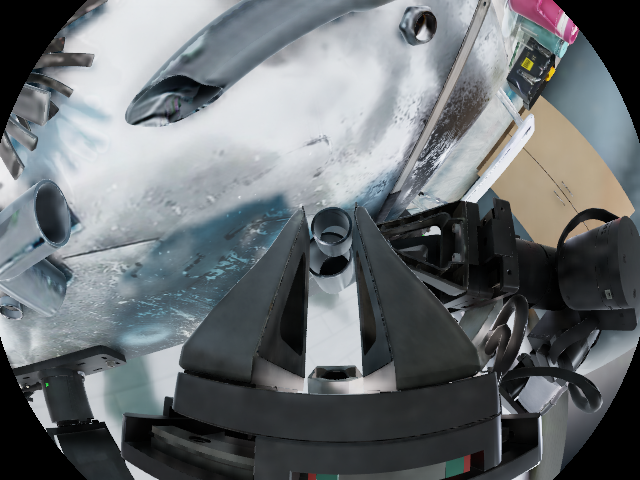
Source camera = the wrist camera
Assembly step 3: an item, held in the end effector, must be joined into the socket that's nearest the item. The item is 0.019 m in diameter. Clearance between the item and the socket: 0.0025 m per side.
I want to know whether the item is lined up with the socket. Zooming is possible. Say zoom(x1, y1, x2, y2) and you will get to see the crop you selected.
zoom(280, 180, 380, 280)
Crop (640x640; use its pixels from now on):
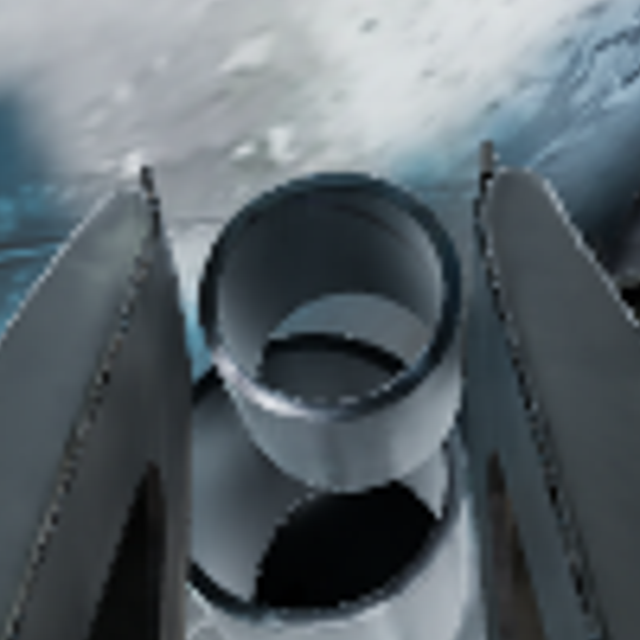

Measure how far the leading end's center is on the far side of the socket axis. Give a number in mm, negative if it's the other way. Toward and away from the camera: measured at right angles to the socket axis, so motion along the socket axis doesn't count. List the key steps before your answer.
Leading end at [350, 384], socket at [306, 475]
Gap along the axis ≈ 3.4 mm
Pushed straight in, it lands at [353, 398]
Its miss has a component of 63.4 px further from the camera
Scale that way ≈ 10.62 px/mm
Offset = 63.4 / 10.62 = 6.0 mm
So: 6.0

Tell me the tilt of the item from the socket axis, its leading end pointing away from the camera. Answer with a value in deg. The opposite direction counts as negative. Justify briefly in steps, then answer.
Leading end at [350, 384]
20 mm back along its center line: [332, 309]
If it were straight, that would be at [330, 278]
The difference has a component of 29.2 px nearer to the camera
At about 12.11 px/mm, that's 29.2 / 12.11 = 2.4 mm
Its rear end leans asin(2.4 / 20) = 7° that way, so its leading end points further from the camera
So: 7

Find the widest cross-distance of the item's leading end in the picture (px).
220

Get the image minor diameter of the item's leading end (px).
210

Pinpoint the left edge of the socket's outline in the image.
[170, 508]

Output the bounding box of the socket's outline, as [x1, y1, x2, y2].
[168, 349, 445, 610]

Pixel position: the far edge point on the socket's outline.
[277, 352]

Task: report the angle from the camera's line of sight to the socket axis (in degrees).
20

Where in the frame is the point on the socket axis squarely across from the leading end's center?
[302, 462]
